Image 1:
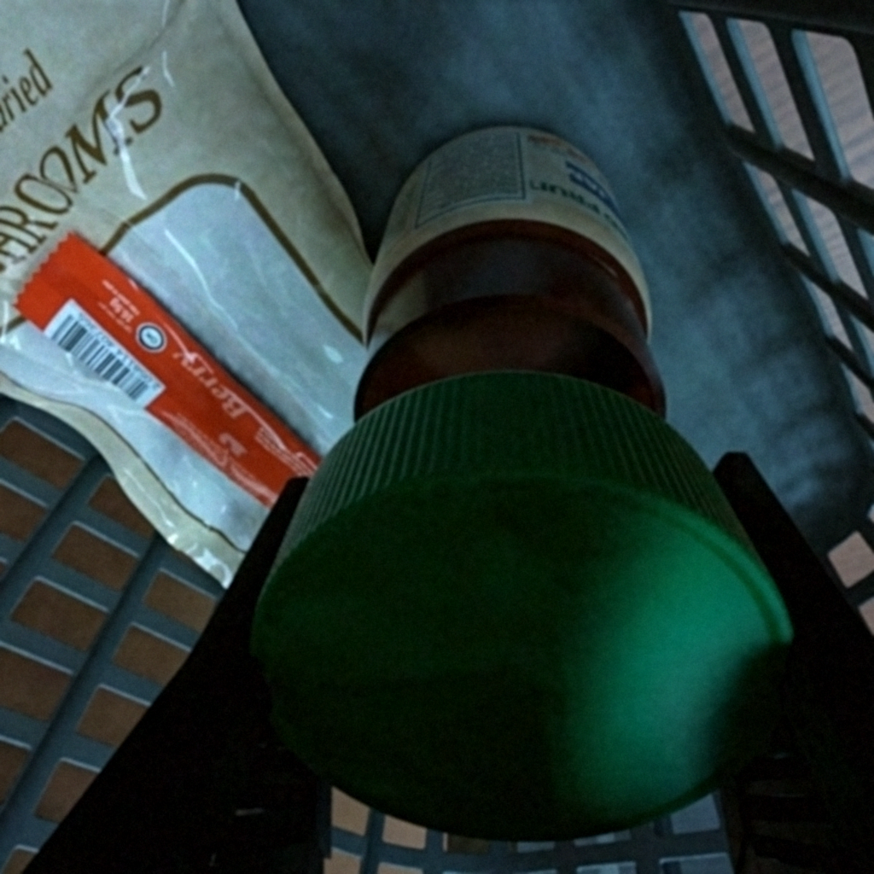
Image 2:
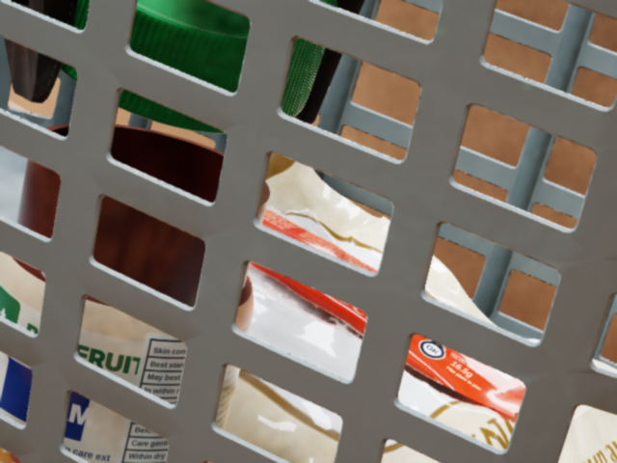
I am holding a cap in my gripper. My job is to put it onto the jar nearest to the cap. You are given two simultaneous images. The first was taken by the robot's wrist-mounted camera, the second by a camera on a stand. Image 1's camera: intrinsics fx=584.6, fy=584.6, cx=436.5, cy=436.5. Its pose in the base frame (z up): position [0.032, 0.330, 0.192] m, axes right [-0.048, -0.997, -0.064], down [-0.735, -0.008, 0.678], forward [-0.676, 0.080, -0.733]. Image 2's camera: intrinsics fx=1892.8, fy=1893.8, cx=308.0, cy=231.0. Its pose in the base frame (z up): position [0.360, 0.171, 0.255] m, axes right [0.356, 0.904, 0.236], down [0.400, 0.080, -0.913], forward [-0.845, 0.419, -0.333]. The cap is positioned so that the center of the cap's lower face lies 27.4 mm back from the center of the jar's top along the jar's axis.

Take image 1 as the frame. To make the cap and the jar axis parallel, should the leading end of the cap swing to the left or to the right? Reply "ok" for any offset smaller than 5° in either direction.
ok

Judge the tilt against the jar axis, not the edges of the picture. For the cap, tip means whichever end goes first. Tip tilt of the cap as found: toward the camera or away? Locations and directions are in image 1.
As found, the tip is tilted 14° away from the camera.

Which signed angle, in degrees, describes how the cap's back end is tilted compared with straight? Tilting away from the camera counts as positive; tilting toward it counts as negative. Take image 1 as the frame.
-14°

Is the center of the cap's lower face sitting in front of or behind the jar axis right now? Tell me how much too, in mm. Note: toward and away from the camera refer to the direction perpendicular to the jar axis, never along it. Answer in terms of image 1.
4.1 mm behind

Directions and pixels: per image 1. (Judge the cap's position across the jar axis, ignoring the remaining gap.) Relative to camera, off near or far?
Far
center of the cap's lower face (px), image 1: (505, 565)
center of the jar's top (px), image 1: (505, 432)
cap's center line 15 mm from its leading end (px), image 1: (508, 638)
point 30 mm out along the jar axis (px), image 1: (509, 564)
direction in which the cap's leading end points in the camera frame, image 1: [0.07, -0.47, 0.88]
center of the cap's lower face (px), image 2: (172, 51)
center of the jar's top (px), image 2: (152, 165)
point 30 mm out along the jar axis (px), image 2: (178, 46)
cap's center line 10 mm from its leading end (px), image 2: (184, 16)
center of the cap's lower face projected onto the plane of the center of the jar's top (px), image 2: (148, 159)
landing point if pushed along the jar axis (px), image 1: (502, 447)

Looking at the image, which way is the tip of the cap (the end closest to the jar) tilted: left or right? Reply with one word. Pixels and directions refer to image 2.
left

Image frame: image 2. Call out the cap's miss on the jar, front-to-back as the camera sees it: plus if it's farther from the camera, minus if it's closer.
+4.0 mm
